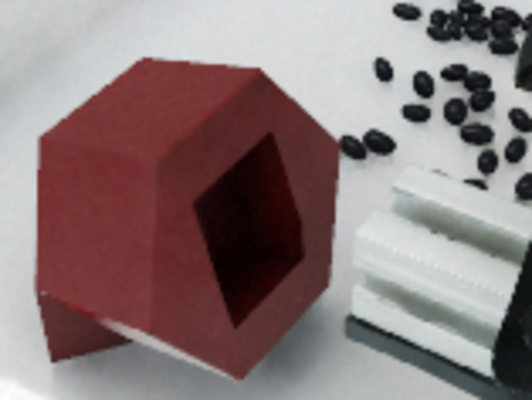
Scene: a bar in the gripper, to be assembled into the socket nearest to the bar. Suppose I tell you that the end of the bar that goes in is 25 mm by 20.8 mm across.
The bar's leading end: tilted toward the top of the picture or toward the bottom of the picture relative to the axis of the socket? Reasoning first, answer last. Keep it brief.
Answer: Leading end at [375, 249]
20 mm back along its center line: [481, 294]
If it were straight, that would be at [476, 273]
The difference has a component of 19.2 px toward the bottom of the picture
At about 6.29 px/mm, that's 19.2 / 6.29 = 3.1 mm
Its back end leans asin(3.1 / 20) = 9° that way, so its leading end points toward the top of the picture
So: up

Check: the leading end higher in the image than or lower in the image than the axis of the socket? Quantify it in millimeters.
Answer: 1.7 mm higher

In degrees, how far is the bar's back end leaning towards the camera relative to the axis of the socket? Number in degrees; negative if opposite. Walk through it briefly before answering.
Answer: If it were straight, the bar would be seen about 57° from end-on
It's seen about 72° from end-on
Its back end leans 72 - 57 = 15° further from the camera, so its leading end points nearer to the camera
So: -15

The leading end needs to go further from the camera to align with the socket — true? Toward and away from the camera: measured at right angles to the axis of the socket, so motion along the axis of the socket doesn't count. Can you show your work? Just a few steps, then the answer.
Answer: Leading end at [375, 249], socket at [253, 230]
Gap along the axis ≈ 24.6 mm
Pushed straight in, it lands at [266, 224]
Its miss has a component of 11.0 px further from the camera
Scale that way ≈ 3.43 px/mm
Offset = 11.0 / 3.43 = 3.2 mm
So: no

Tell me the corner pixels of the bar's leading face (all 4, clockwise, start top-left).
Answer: [406, 158], [400, 259], [343, 337], [345, 237]

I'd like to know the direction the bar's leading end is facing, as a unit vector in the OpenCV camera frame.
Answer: [-0.74, -0.32, 0.59]

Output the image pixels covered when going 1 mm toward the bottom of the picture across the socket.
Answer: 5.5

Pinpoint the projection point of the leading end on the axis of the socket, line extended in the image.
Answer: [362, 257]
